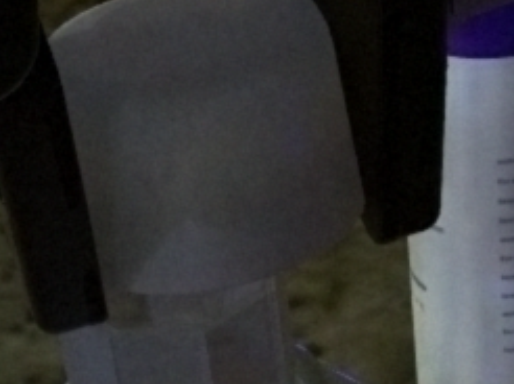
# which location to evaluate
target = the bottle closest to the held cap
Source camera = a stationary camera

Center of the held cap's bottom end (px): (216, 220)
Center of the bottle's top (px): (166, 267)
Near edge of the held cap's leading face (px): (229, 290)
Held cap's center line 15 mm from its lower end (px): (185, 71)
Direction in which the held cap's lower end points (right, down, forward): [0.17, 0.86, 0.49]
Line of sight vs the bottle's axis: 55 degrees
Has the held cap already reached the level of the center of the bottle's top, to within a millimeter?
No
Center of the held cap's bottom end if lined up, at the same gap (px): (157, 218)
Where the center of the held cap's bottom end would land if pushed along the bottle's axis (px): (224, 269)
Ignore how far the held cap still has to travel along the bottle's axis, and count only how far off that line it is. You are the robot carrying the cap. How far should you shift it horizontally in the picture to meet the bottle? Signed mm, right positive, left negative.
-5 mm
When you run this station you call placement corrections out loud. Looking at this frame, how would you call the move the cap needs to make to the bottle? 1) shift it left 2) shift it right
1
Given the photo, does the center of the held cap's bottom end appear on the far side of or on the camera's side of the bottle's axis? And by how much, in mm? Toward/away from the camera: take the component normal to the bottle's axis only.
Camera's side, 2 mm
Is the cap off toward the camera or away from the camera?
toward the camera
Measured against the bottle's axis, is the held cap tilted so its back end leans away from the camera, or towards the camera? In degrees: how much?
Away, 8 degrees
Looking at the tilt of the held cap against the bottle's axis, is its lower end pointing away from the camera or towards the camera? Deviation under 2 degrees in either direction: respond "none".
Towards
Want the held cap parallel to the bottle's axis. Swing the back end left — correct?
No
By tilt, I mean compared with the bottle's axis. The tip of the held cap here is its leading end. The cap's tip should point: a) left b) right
a
